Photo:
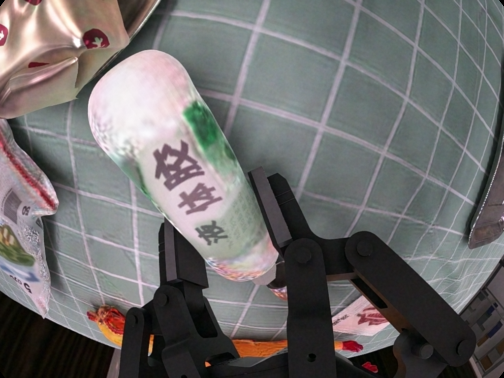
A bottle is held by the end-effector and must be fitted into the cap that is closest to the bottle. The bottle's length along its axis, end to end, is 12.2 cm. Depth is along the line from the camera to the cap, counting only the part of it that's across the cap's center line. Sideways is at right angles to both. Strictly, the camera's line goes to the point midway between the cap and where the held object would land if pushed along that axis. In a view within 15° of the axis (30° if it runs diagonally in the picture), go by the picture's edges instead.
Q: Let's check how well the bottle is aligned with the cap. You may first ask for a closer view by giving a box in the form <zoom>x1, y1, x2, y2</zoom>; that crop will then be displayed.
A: <zoom>180, 170, 330, 320</zoom>
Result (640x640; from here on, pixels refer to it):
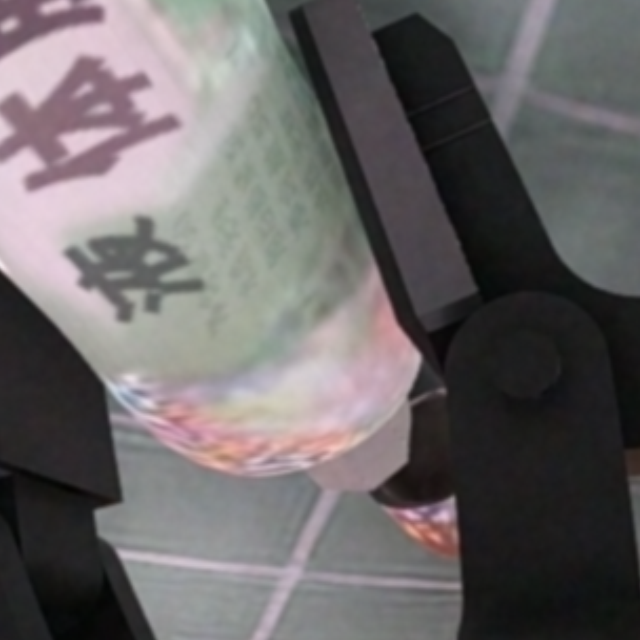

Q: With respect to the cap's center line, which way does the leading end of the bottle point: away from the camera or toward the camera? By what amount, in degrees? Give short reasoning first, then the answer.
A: Leading end at [359, 434]
50 mm back along its center line: [171, 205]
If it were straight, that would be at [165, 162]
The difference has a component of 33.3 px toward the camera
At about 4.2 px/mm, that's 33.3 / 4.2 = 7.9 mm
Its back end leans asin(7.9 / 50) = 9° that way, so its leading end points away from the camera
Answer: Away, 9 degrees

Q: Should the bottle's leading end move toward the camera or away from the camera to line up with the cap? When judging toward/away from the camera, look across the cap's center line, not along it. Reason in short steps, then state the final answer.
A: Leading end at [359, 434], cap at [431, 447]
Gap along the axis ≈ 13.2 mm
Pushed straight in, it lands at [397, 483]
Its miss has a component of 10.5 px toward the camera
Scale that way ≈ 5.0 px/mm
Offset = 10.5 / 5.0 = 2.1 mm
Answer: Away
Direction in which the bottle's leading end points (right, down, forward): [0.41, 0.72, 0.56]
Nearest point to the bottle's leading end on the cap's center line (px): [396, 396]
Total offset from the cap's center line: 7.4 mm
